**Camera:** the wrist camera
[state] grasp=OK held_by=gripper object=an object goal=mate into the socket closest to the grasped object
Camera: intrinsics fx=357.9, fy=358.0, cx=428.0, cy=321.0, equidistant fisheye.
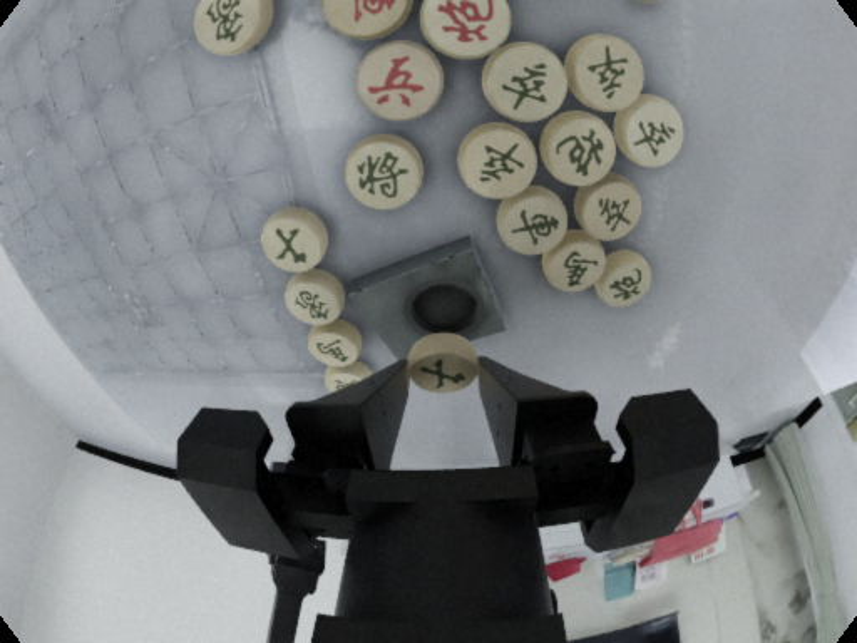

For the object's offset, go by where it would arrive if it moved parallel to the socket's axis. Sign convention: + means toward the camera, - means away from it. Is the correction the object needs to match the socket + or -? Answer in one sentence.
The correction is +.
